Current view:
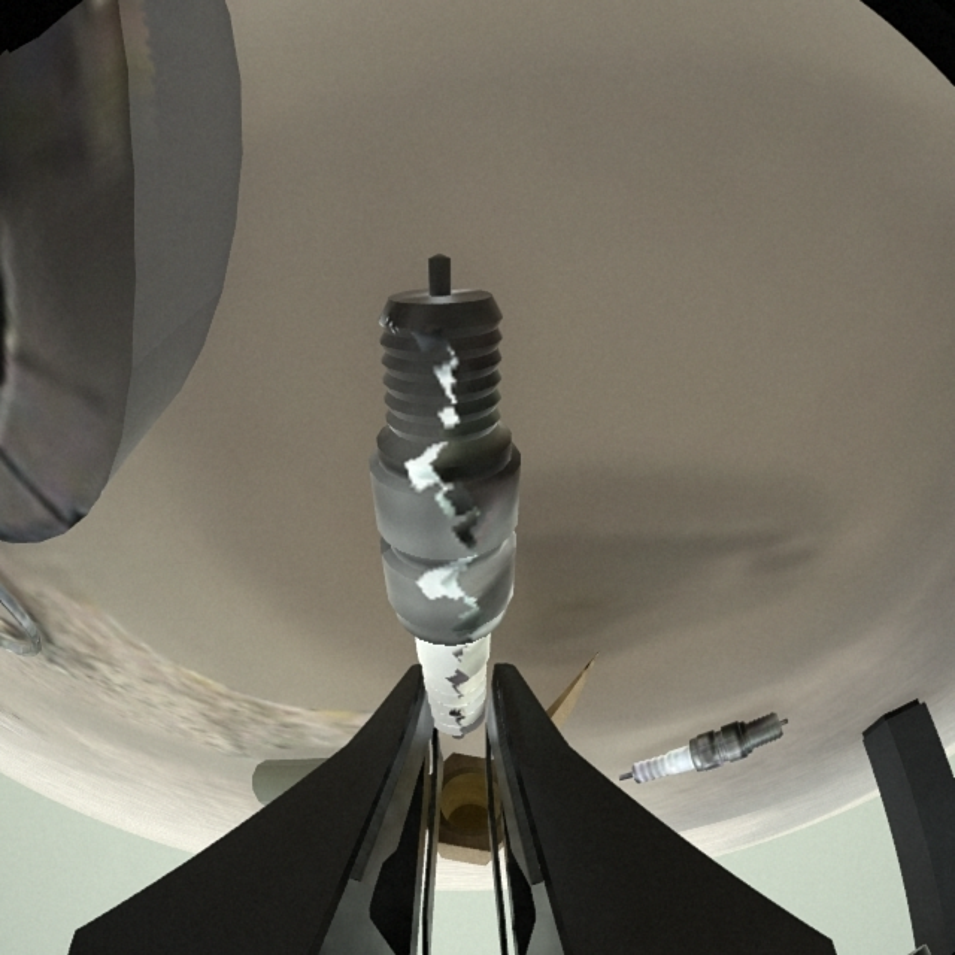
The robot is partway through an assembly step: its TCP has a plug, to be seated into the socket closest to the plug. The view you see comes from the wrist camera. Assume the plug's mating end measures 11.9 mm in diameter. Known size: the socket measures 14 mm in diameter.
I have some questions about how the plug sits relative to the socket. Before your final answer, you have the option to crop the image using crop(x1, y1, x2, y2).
crop(280, 500, 640, 860)
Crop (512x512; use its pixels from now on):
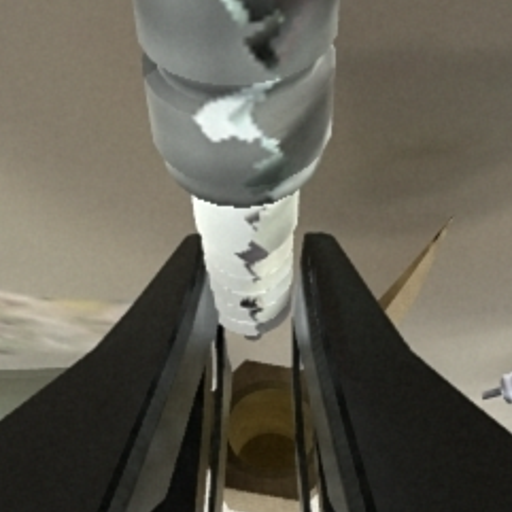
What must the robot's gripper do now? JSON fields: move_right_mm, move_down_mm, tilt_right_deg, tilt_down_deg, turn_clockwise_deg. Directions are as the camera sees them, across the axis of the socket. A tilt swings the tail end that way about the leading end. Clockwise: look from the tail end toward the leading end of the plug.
{"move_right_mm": 2.8, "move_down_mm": 11.9, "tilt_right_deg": 1, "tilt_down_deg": 9, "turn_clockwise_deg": 0}
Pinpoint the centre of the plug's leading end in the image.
(253, 332)
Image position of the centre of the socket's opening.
(271, 429)
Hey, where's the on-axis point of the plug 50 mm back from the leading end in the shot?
(239, 71)
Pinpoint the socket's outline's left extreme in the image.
(226, 428)
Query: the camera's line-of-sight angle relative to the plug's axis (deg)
29°
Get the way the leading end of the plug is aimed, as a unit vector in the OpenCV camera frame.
[0.00, 0.86, 0.51]
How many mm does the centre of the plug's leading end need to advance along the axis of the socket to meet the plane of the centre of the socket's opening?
Unclear when looking along the axis: probably 5 to 18 mm. A look from the side would help.
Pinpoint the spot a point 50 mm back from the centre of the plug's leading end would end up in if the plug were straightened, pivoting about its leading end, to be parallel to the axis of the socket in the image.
(243, 136)
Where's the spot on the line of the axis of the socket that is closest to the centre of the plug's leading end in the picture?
(272, 408)
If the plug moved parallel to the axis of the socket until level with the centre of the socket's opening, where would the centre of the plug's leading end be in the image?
(254, 361)
